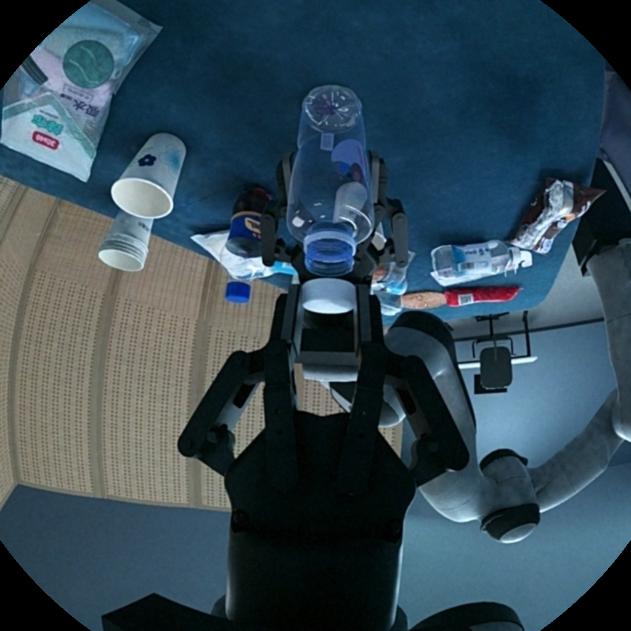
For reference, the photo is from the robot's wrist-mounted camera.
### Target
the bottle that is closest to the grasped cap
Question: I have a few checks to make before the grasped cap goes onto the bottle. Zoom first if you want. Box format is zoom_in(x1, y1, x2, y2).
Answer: zoom_in(300, 240, 400, 340)
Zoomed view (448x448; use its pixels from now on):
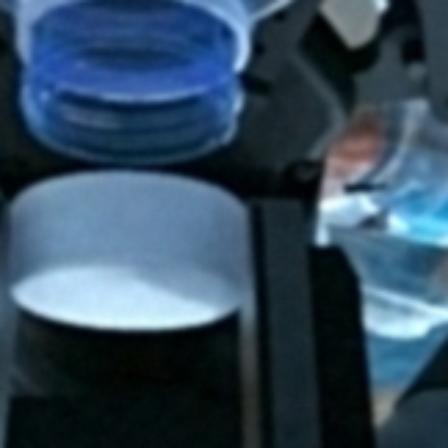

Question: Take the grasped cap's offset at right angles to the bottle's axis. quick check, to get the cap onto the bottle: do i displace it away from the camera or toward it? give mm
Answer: toward the camera, 6.1 mm

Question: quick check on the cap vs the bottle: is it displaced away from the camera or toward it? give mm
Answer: away from the camera, 6.1 mm
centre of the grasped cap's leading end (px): [129, 214]
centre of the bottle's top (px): [130, 123]
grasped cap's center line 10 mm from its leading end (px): [127, 286]
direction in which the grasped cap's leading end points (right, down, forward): [0.05, -0.97, 0.24]
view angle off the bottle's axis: 65°
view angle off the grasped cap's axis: 70°
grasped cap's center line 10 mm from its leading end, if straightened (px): [127, 286]
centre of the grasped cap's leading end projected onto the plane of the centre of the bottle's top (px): [131, 142]
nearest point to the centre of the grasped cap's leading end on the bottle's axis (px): [128, 198]
